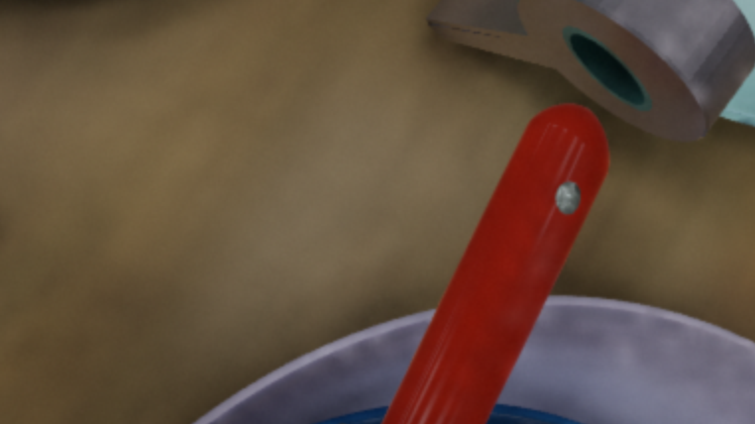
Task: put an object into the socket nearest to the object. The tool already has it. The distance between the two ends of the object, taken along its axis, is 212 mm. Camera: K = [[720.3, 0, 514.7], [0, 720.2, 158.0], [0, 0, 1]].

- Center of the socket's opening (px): (607, 70)
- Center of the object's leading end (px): (588, 109)
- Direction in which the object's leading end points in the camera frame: [0.45, -0.85, 0.28]
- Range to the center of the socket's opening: 12.7 cm
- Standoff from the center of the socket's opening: 7.9 mm
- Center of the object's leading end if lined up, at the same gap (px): (580, 105)
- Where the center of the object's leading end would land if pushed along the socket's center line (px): (614, 74)
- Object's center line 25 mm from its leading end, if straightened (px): (499, 225)

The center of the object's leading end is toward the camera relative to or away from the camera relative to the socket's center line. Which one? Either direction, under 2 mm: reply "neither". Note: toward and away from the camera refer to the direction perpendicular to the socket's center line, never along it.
neither

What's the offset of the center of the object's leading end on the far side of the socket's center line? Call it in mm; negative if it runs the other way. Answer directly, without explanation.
-0.5

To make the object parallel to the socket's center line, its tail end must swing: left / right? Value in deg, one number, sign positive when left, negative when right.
10

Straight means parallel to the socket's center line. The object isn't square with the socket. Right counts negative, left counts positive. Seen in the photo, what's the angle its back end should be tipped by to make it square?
10°

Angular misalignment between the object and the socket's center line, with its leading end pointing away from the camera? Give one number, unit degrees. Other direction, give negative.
7

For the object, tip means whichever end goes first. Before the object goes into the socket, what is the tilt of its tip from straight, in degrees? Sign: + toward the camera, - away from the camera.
-7°
